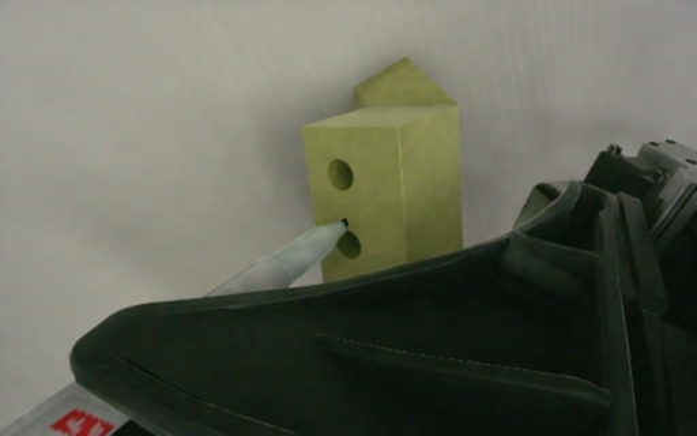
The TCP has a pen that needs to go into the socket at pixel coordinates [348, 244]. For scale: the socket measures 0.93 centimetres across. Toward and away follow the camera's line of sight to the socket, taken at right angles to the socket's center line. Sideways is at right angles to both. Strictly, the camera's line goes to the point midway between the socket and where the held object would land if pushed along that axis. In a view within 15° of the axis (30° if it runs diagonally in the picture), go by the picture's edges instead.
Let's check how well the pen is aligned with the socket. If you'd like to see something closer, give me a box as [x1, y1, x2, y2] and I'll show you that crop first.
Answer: [260, 150, 420, 310]
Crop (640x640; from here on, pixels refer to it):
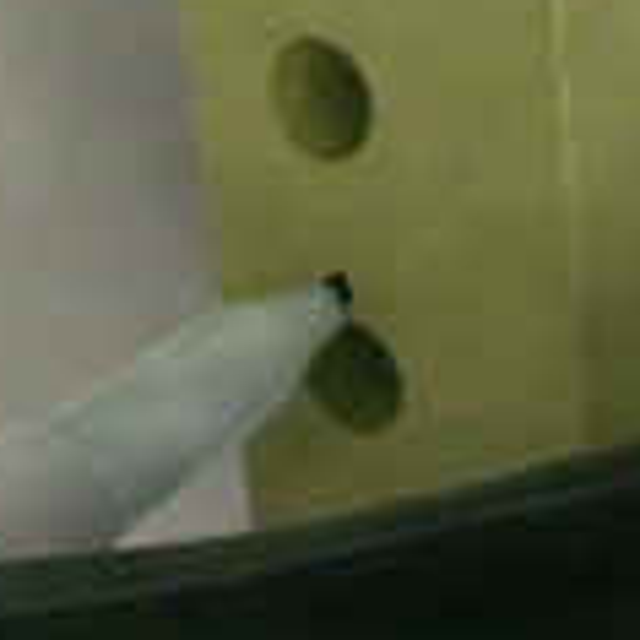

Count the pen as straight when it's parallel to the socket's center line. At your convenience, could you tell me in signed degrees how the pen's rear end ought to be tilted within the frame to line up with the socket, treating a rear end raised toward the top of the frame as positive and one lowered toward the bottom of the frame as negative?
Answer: +4.4°

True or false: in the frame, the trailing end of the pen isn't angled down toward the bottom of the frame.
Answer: False

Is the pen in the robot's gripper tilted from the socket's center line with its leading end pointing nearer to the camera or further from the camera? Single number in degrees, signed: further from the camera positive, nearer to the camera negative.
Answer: 3.3

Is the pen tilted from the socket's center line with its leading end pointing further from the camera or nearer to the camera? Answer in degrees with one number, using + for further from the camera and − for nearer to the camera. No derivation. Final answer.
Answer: 3.3

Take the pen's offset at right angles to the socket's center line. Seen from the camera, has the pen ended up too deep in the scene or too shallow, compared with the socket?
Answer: Too shallow

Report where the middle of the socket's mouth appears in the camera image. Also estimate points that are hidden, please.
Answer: (352, 377)

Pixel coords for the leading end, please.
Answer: (345, 287)

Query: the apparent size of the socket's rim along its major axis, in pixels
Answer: 123

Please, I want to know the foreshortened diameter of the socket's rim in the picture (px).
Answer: 87

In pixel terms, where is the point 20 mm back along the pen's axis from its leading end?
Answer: (184, 404)

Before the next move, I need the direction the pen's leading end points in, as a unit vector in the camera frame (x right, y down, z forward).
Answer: [0.52, -0.37, 0.77]

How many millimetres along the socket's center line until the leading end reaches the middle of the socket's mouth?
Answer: 2 mm

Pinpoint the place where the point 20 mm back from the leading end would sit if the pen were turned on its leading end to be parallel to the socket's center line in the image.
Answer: (161, 390)

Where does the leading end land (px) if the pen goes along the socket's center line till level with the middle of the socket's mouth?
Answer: (361, 277)

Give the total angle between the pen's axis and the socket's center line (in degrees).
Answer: 5.5
